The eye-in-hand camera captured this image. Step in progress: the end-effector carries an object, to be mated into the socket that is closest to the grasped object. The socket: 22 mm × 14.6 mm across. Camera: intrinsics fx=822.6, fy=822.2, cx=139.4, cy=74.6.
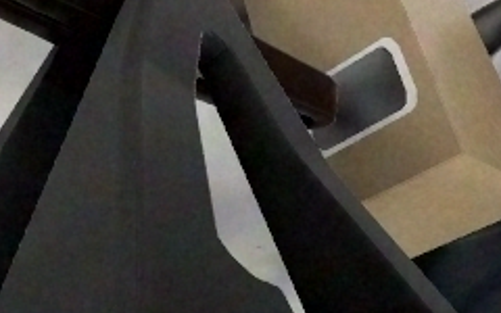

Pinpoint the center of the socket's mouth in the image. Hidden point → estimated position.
x=352, y=99
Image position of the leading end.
x=318, y=111
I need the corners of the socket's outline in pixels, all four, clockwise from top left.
x=300, y=94, x=386, y=41, x=411, y=104, x=318, y=154
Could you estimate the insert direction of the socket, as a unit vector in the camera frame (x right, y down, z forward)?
[0.72, 0.28, 0.63]
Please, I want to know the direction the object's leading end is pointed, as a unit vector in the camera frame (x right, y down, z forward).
[0.73, 0.30, 0.62]
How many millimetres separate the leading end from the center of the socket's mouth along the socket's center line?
12.4 mm
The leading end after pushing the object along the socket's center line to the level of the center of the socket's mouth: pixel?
x=355, y=127
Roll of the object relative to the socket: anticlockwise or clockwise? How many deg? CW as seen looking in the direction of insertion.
clockwise, 24°
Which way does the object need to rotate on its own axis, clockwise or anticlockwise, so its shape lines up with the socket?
anticlockwise
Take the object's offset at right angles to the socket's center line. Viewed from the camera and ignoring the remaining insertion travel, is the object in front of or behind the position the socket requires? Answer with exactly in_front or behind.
in_front
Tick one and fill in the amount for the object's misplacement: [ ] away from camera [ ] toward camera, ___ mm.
Toward camera, 3.4 mm
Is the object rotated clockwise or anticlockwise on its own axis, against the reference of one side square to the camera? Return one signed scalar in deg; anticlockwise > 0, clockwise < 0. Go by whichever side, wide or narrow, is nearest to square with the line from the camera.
25
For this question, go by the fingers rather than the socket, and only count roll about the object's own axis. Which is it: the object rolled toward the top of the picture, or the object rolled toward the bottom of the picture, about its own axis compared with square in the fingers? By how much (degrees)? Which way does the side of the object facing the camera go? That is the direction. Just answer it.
down, 22°
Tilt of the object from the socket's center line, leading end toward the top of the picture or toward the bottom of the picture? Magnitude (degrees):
down, 1°
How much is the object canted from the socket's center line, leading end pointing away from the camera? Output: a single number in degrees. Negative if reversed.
-1
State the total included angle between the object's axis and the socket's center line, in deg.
1°
